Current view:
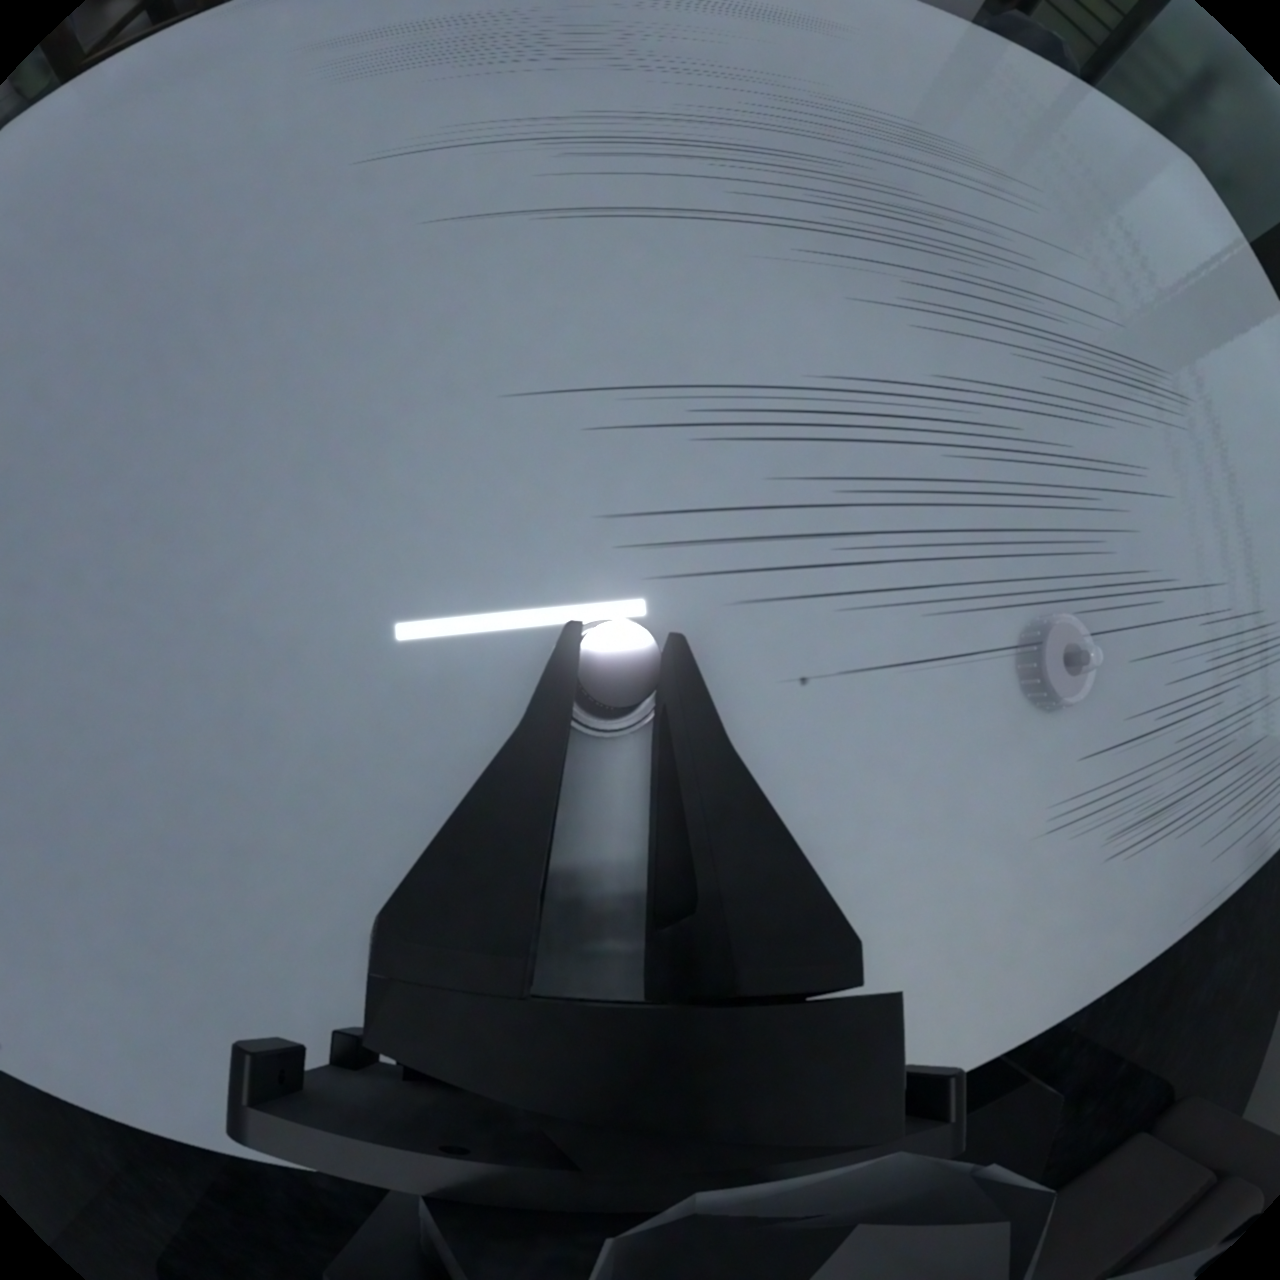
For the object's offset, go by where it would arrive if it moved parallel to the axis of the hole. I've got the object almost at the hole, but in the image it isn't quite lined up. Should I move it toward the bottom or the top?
bottom

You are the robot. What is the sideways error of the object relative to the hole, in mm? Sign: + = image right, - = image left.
+1.8 mm
